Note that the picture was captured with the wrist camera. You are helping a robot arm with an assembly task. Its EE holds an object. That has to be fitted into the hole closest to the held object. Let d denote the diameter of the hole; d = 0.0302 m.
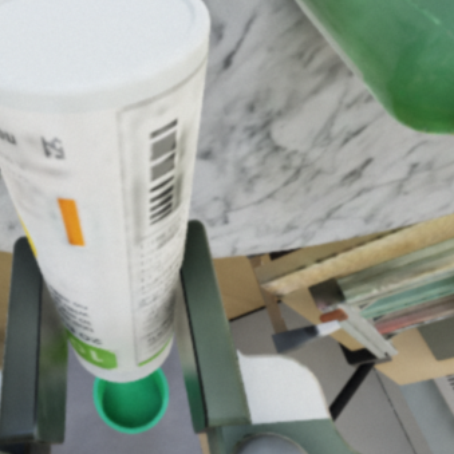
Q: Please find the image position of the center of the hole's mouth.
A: (130, 390)

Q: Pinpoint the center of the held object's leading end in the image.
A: (121, 329)

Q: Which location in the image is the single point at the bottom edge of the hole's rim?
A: (131, 428)

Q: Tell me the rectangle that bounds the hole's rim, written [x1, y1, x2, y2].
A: [97, 356, 164, 428]

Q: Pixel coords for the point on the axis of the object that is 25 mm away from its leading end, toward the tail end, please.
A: (115, 284)

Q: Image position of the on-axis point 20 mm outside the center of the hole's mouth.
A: (129, 380)

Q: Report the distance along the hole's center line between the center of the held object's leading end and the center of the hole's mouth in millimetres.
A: Can't tell exactly when looking along the axis: about 73 to 93 mm. A side view would help.

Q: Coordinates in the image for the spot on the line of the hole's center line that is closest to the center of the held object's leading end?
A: (122, 328)

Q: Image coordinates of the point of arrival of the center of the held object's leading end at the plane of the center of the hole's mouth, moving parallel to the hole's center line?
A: (130, 391)

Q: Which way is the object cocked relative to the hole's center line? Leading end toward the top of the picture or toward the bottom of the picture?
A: down
